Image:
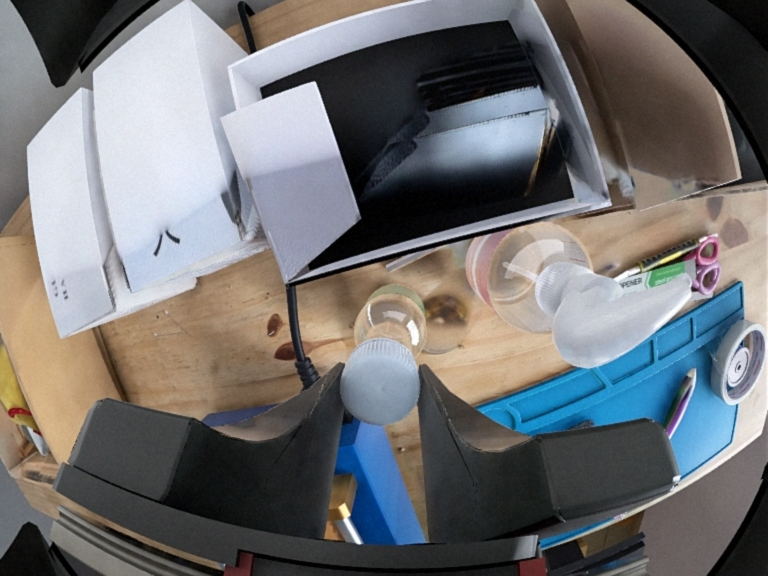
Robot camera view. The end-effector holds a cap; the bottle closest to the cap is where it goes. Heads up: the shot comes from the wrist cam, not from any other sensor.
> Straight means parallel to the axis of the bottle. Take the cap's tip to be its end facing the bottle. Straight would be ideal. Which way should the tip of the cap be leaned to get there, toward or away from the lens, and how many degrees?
Toward the lens, 5°
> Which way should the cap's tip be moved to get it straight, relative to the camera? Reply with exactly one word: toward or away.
toward
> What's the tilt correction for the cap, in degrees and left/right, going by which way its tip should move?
2° right
